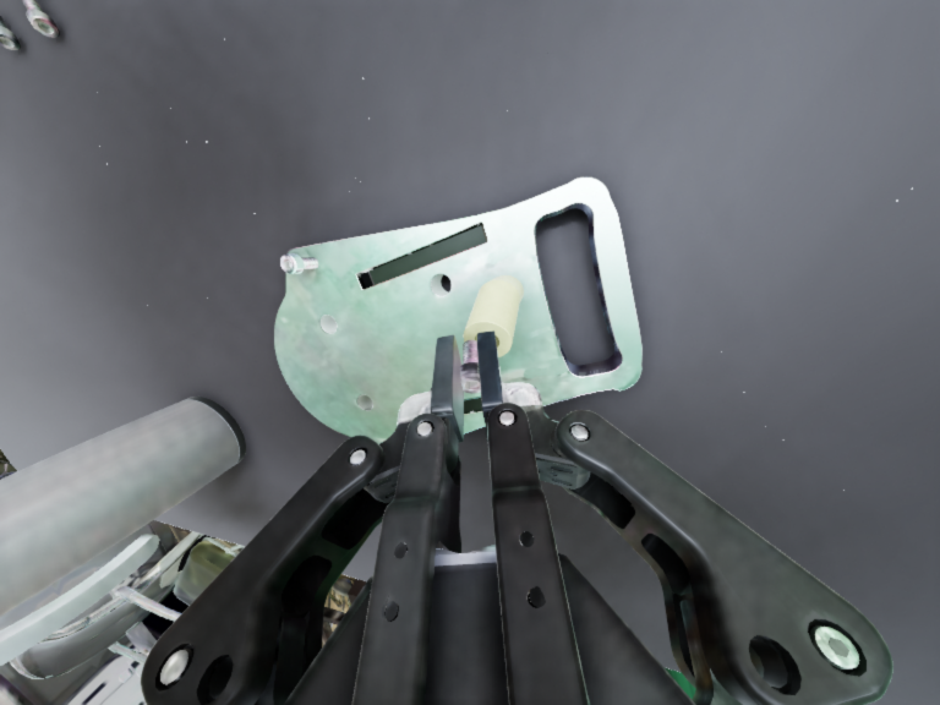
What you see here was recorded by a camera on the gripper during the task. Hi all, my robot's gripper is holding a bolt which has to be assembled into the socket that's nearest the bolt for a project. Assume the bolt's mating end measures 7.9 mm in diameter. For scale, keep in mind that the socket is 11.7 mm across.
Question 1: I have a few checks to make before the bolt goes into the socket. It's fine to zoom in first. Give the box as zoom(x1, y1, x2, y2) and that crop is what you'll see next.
zoom(400, 300, 530, 430)
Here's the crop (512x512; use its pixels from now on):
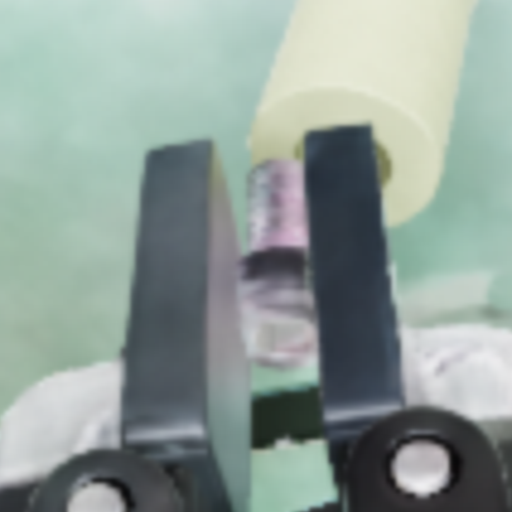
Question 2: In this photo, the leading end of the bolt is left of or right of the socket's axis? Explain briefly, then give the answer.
Leading end at (280, 182), socket at (342, 163)
Gap along the axis ≈ 2.1 mm
Pushed straight in, it lands at (284, 170)
Its miss has a component of 54.1 px left
Scale that way ≈ 8.39 px/mm
Offset = 54.1 / 8.39 = 6.4 mm
=> left
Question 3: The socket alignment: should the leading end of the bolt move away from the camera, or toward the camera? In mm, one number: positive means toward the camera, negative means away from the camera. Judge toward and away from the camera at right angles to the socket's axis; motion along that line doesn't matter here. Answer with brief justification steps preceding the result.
Leading end at (280, 182), socket at (342, 163)
Gap along the axis ≈ 2.1 mm
Pushed straight in, it lands at (284, 170)
Its miss has a component of 23.8 px away from the camera
Scale that way ≈ 5.95 px/mm
Offset = 23.8 / 5.95 = 4.0 mm
=> 4.0
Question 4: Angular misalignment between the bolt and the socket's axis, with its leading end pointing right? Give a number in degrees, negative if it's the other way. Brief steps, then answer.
Leading end at (280, 182)
20 mm back along its center line: (284, 311)
If it were straight, that would be at (238, 310)
The difference has a component of 44.6 px right
At about 9.36 px/mm, that's 44.6 / 9.36 = 4.8 mm
Its tail end leans asin(4.8 / 20) = 14° that way, so its leading end points left
=> -14
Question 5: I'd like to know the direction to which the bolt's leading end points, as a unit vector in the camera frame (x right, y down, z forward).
[-0.02, -0.70, 0.71]
